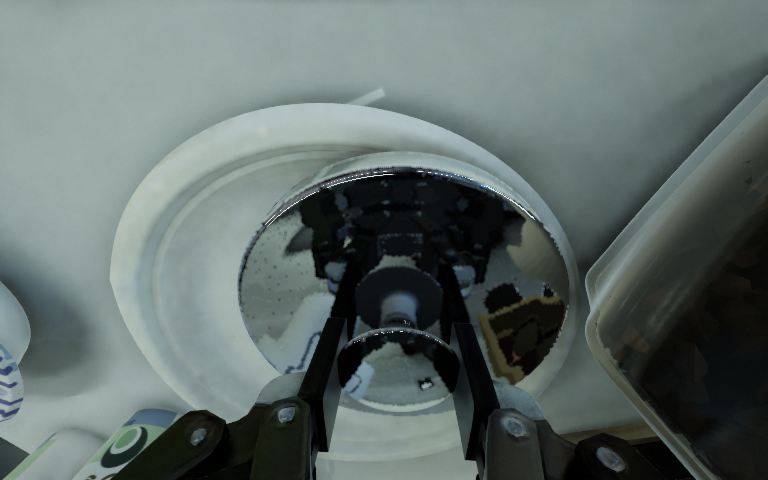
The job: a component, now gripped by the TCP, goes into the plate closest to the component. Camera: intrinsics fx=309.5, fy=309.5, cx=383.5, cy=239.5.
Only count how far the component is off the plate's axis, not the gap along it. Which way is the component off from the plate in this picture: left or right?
right

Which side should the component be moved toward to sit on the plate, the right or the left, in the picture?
left

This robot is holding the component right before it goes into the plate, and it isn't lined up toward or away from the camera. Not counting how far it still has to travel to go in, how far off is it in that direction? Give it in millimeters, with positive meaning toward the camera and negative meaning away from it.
+37.3 mm
